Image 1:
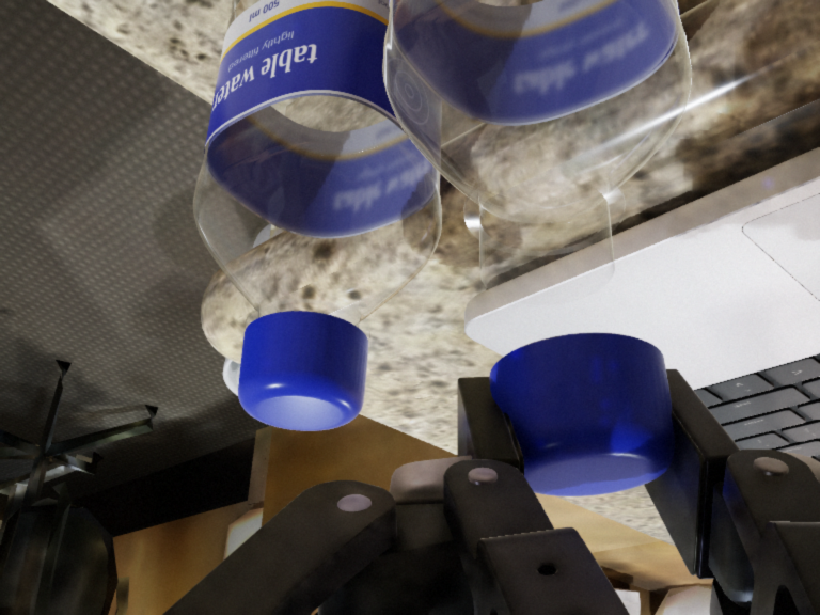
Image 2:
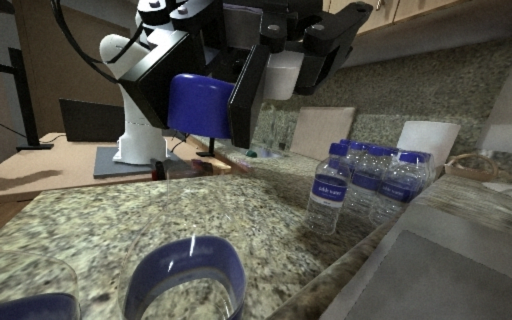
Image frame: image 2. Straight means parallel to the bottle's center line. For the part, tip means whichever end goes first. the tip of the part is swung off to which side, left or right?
left
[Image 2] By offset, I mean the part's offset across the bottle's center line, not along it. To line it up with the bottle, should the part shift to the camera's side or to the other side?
the other side
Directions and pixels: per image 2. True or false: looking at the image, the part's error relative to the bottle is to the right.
True
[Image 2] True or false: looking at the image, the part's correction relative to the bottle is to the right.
False
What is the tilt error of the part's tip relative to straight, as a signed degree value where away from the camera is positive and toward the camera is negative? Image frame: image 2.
+2°
